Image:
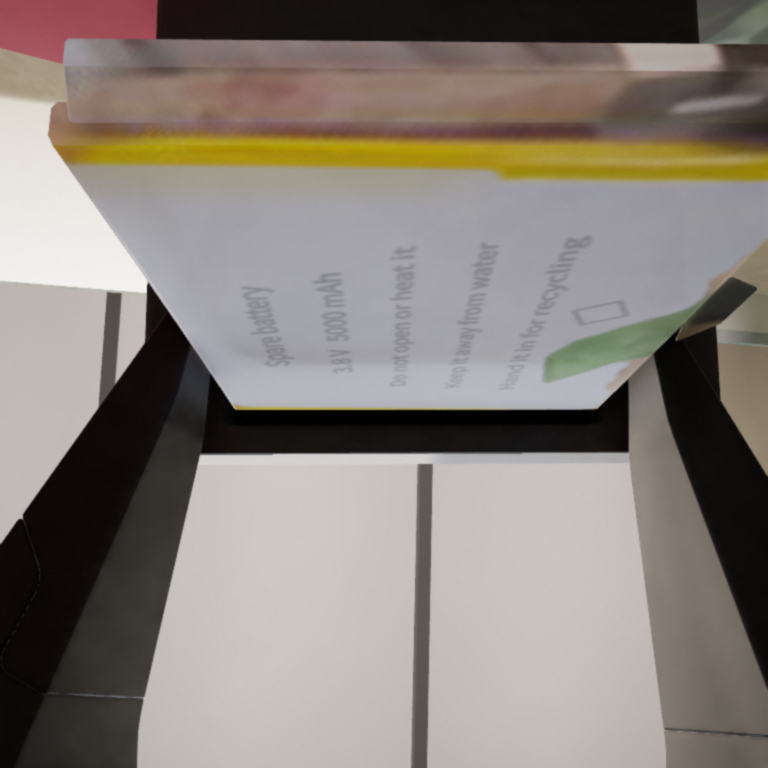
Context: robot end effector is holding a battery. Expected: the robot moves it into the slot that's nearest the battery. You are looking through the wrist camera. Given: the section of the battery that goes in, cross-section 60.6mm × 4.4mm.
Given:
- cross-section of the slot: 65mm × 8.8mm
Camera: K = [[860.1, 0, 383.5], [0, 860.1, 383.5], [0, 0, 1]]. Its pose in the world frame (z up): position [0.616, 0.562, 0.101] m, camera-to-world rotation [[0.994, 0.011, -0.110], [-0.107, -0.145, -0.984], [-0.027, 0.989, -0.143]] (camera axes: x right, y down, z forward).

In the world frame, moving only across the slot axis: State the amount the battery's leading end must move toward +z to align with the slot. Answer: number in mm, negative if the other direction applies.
-0.4
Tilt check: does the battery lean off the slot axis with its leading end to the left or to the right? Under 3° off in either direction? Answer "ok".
ok
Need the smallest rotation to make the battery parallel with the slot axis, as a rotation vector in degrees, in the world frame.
[8, -1, 0]
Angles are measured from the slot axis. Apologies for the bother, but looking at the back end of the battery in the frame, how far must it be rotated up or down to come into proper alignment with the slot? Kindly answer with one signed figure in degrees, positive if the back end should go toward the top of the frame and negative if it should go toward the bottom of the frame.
-7.6°
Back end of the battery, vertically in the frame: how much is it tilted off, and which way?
7.6°, up
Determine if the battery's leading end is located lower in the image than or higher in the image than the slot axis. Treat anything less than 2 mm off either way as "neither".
neither
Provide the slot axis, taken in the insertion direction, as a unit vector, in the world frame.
[-0.10, -1.00, 0.00]
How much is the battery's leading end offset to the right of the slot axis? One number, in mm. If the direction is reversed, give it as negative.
+0.4
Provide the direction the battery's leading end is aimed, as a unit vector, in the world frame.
[-0.10, -0.99, 0.13]
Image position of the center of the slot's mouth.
[412, 399]
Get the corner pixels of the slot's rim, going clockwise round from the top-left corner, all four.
[222, 374], [603, 372], [605, 424], [221, 425]
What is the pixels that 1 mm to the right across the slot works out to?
5.9
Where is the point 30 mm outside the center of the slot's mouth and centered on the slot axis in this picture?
[417, 371]
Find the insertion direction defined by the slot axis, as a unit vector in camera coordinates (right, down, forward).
[0.01, 0.14, 0.99]
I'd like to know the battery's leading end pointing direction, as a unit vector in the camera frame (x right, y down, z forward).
[0.00, 0.27, 0.96]
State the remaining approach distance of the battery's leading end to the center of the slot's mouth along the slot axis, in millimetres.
Can't tell exactly when looking along the axis: roughly 0 to 8 mm. A look from the side would settle it.
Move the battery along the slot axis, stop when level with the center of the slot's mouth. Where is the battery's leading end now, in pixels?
[414, 401]
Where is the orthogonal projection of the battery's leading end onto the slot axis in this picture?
[413, 397]
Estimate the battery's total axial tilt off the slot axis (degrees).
7.6°
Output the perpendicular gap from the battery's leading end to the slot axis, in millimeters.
0.5 mm
